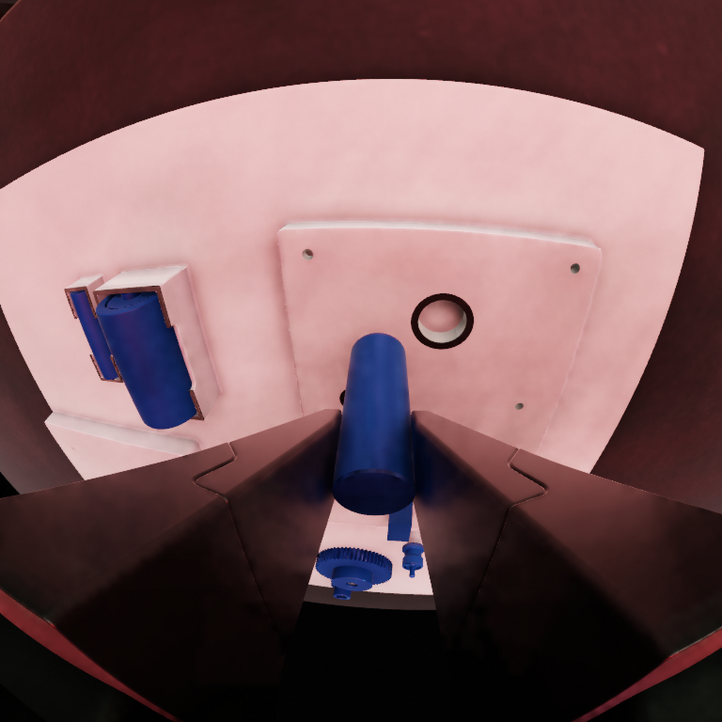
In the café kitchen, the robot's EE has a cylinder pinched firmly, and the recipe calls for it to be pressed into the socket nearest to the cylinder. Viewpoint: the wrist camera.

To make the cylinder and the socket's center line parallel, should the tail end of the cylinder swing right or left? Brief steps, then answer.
Leading end at (378, 355)
30 mm back along its center line: (376, 427)
If it were straight, that would be at (368, 427)
The difference has a component of 7.7 px right
At about 4.29 px/mm, that's 7.7 / 4.29 = 1.8 mm
Its tail end leans asin(1.8 / 30) = 3° that way, so its leading end points left
Answer: left
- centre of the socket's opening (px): (442, 322)
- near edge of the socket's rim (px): (443, 300)
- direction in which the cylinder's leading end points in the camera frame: [0.05, -0.57, 0.82]
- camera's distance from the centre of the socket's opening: 12.5 cm
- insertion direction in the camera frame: [0.11, -0.57, 0.82]
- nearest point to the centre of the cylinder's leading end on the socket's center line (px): (448, 357)
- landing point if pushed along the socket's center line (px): (382, 321)
